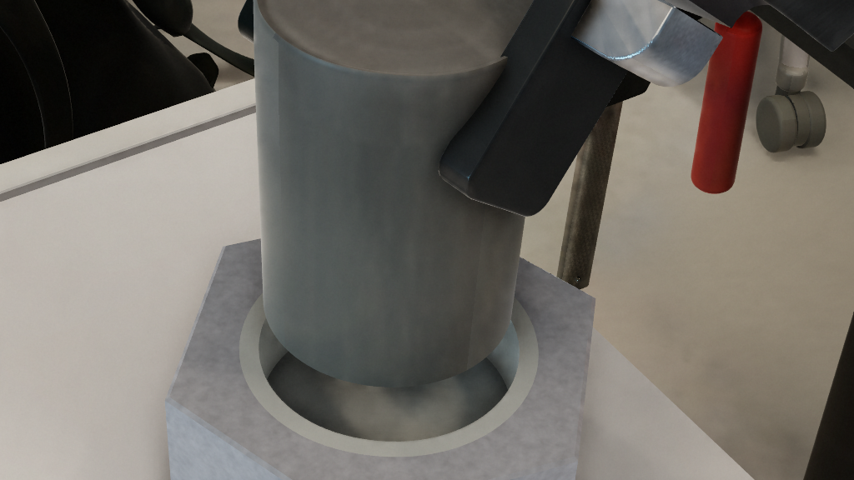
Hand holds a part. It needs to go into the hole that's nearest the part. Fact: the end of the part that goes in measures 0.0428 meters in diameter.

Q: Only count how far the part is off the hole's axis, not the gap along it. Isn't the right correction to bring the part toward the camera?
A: Yes
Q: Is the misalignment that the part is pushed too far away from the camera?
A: Yes
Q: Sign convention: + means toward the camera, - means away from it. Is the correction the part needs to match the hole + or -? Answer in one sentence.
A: The correction is +.
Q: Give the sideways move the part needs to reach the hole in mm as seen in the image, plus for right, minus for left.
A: +0.6 mm
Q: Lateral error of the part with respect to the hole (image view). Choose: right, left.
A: Left
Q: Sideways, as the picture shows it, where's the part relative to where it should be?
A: Too far left
